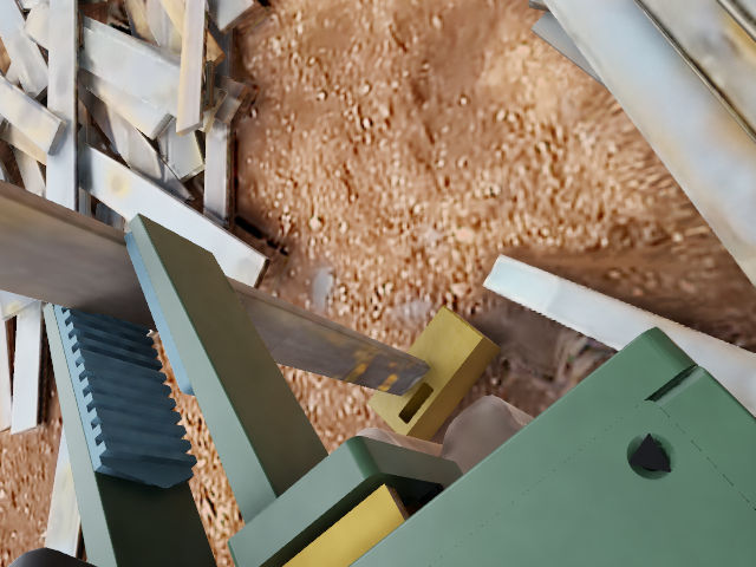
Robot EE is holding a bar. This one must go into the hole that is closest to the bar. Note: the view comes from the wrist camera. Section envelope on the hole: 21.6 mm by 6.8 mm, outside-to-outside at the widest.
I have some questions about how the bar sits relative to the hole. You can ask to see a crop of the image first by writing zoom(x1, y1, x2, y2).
zoom(340, 280, 500, 440)
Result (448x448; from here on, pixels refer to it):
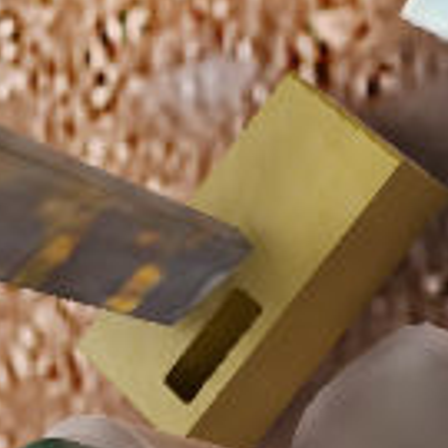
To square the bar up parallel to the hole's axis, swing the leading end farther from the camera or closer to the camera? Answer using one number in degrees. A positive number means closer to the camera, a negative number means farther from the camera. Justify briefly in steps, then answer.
If it were straight, the bar would be seen about 26° from end-on
It's seen about 24° from end-on
Its back end leans 26 - 24 = 2° closer to the camera, so its leading end points farther from the camera
So: +2
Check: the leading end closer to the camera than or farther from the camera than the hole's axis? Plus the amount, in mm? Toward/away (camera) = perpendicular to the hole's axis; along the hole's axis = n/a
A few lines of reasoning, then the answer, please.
Leading end at [201, 276], hole at [212, 345]
Gap along the axis ≈ 1.1 mm
Pushed straight in, it lands at [204, 278]
Its miss has a component of 28.7 px farther from the camera
Scale that way ≈ 5.24 px/mm
Offset = 28.7 / 5.24 = 5.5 mm
So: farther, 5.5 mm
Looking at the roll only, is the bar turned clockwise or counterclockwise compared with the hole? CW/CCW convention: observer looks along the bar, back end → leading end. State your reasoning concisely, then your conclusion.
Across its leading end, its midline runs from [158, 316] to [245, 237]
Matched to the hole, that would run from [165, 323] to [238, 229]
So it's rolled about 10° clockwise
So: clockwise
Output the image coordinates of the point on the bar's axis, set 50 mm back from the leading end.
[73, 233]
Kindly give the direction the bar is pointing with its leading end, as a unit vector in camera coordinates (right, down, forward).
[0.43, 0.27, 0.86]
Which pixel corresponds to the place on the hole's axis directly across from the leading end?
[209, 344]
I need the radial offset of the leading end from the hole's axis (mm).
11.8 mm
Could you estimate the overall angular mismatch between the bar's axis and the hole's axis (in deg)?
2°
